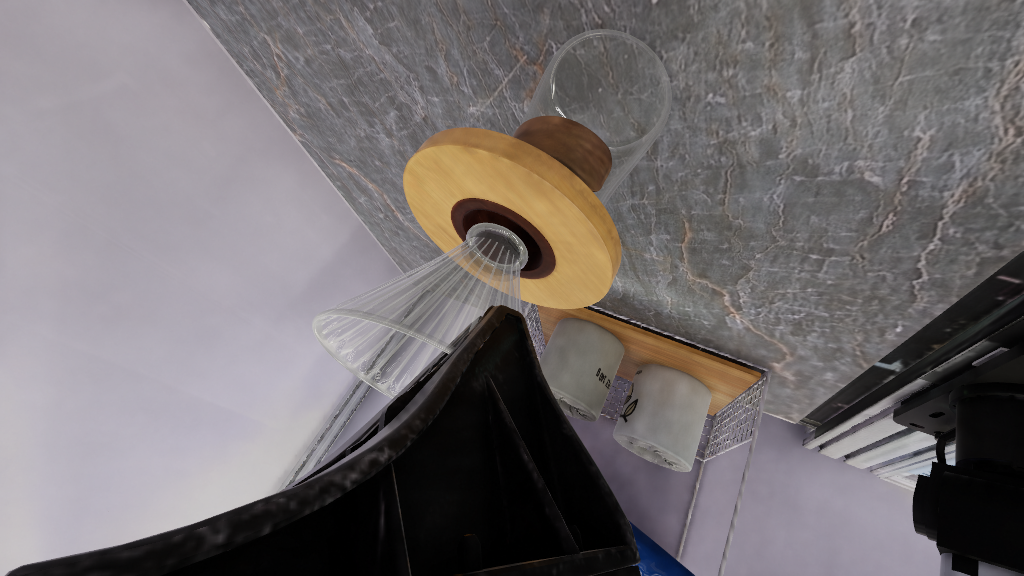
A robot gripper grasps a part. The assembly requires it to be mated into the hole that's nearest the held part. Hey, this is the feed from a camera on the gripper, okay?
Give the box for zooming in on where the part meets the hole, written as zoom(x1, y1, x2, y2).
zoom(390, 150, 610, 370)
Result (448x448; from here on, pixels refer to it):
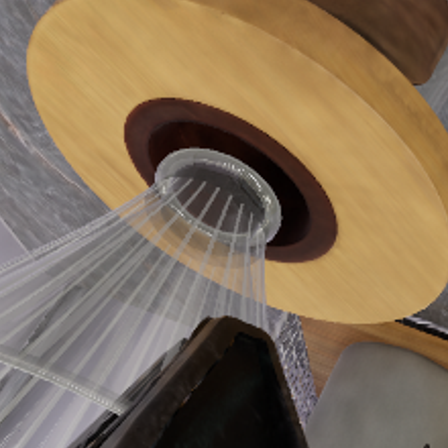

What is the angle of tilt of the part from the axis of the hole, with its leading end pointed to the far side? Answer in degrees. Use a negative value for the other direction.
9

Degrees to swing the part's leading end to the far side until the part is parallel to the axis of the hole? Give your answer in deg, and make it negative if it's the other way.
-9

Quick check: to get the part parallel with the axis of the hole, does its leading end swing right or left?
Right

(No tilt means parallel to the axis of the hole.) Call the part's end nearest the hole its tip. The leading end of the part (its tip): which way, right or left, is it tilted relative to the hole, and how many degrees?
Left, 3°

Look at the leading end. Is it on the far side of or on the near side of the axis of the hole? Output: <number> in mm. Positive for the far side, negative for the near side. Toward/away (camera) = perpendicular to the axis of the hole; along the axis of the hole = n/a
-4

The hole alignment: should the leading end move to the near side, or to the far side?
Far side

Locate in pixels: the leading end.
(219, 196)

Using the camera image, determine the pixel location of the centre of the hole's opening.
(227, 188)

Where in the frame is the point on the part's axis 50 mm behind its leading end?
(132, 359)

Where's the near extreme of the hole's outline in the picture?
(253, 147)

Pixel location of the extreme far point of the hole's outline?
(205, 221)

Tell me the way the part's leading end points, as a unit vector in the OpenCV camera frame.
[0.36, -0.76, 0.54]

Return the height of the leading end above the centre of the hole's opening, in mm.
5 mm

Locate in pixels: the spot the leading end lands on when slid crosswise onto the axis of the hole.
(217, 203)

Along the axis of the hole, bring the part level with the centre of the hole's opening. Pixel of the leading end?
(229, 181)
